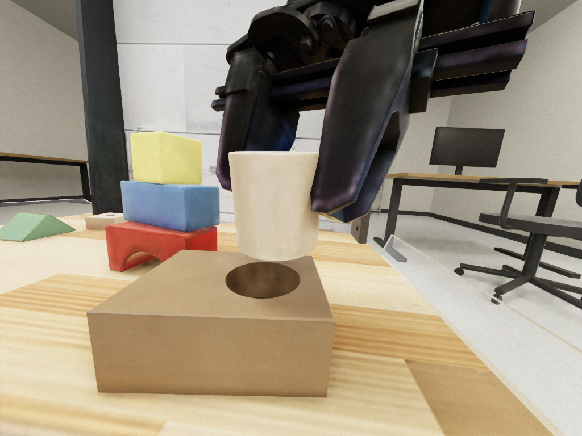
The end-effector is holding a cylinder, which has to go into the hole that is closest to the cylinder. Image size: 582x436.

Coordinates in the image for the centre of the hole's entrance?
[263, 276]
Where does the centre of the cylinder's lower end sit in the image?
[278, 240]
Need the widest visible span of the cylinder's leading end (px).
80 px
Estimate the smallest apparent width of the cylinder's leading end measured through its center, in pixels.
37 px
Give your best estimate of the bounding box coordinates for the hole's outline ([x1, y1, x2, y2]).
[225, 262, 300, 298]
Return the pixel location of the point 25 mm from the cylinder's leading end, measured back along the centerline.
[276, 168]
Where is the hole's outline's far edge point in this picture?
[265, 262]
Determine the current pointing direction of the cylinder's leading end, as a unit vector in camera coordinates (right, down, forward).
[-0.01, 0.94, 0.34]
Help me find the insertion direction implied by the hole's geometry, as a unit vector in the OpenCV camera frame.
[-0.06, 0.98, 0.18]
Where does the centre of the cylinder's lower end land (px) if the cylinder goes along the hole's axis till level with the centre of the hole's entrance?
[275, 283]
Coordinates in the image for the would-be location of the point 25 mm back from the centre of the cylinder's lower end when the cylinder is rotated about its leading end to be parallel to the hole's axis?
[281, 168]
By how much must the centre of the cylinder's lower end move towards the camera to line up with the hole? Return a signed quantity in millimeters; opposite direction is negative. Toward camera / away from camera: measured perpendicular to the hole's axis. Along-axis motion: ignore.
-4.8
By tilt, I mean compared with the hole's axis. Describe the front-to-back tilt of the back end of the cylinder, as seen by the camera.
Leaning toward the camera
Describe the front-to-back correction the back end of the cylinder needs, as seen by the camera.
Leaning away from the camera
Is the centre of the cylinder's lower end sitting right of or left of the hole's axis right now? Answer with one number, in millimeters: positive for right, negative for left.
4.6
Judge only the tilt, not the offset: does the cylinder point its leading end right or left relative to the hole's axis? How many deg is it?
Right, 4 degrees
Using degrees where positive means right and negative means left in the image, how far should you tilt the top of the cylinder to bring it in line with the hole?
4°
